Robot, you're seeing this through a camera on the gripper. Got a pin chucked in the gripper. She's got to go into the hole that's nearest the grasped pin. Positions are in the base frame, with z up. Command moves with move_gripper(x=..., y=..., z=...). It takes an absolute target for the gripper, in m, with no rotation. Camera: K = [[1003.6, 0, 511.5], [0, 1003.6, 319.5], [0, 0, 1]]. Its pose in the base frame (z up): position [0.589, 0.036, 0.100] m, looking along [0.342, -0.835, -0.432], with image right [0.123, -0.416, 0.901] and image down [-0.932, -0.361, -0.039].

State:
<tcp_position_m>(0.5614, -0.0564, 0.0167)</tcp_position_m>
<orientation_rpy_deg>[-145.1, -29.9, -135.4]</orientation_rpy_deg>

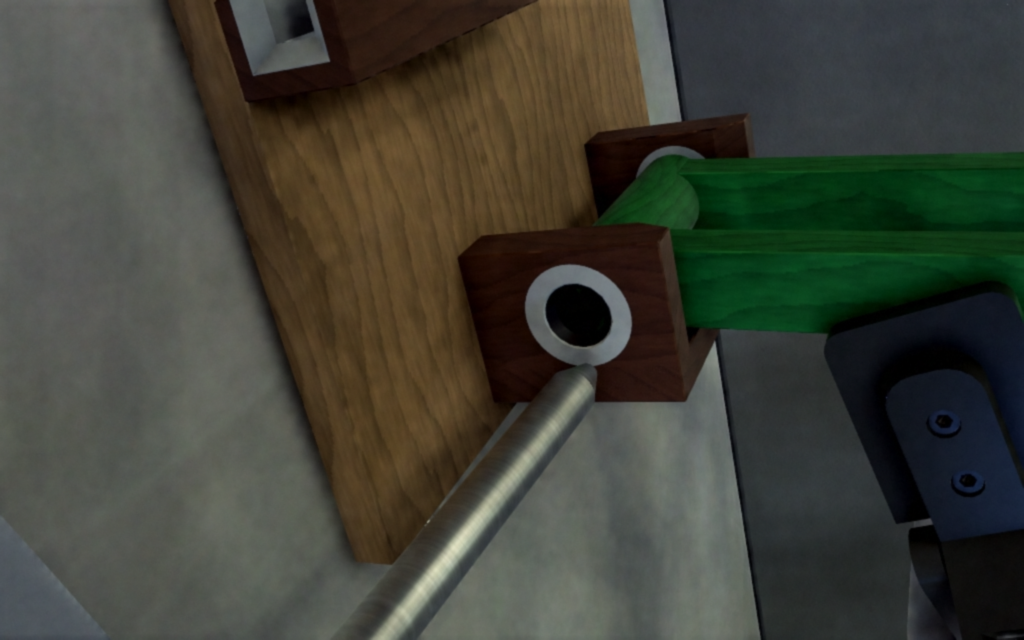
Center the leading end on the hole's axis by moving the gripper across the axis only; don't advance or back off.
move_gripper(x=0.5683, y=-0.0491, z=0.0155)
